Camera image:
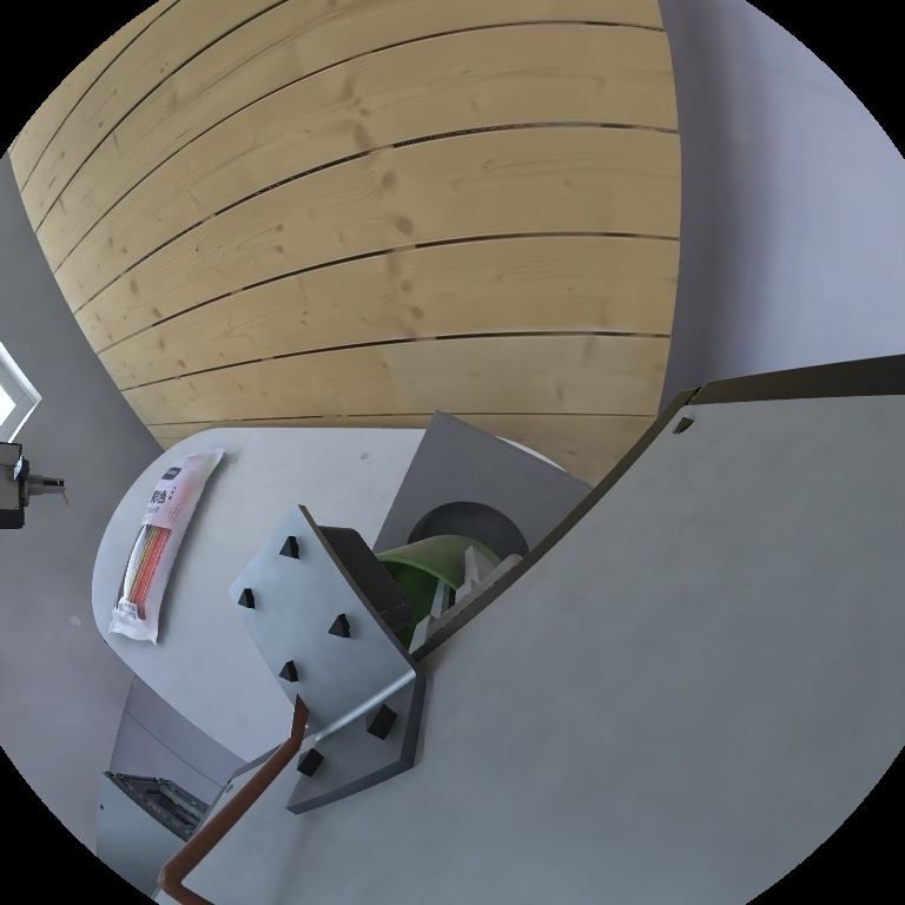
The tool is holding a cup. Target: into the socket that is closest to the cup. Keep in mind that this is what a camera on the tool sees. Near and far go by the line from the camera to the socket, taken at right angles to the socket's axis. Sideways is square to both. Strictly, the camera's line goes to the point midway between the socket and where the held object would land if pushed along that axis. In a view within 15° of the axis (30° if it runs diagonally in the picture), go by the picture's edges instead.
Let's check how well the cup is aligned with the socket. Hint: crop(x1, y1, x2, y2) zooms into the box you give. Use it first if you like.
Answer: crop(300, 460, 620, 780)
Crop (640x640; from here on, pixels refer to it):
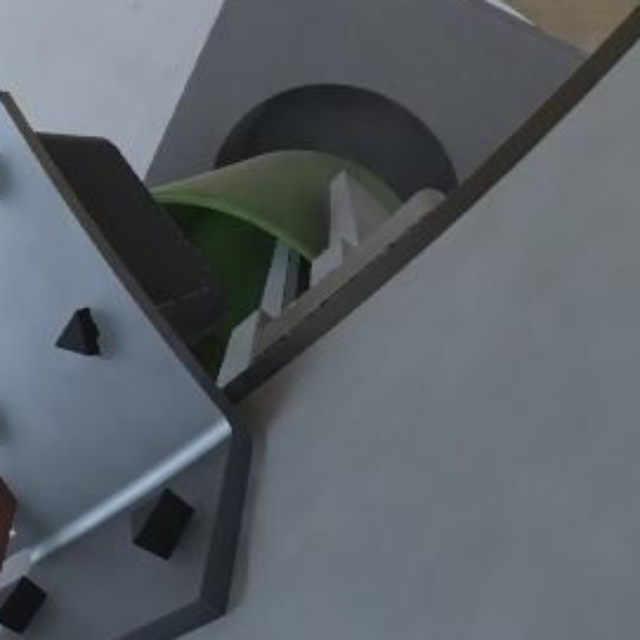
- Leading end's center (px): (300, 273)
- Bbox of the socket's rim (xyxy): [210, 83, 461, 324]
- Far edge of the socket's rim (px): (269, 302)
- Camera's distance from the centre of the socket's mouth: 22.8 cm
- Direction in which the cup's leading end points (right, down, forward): [0.24, 0.12, 0.96]
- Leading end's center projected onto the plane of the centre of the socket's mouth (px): (307, 263)
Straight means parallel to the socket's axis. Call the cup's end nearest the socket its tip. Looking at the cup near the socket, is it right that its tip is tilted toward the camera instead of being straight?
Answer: No
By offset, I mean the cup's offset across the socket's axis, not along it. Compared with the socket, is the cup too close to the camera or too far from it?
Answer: Too far
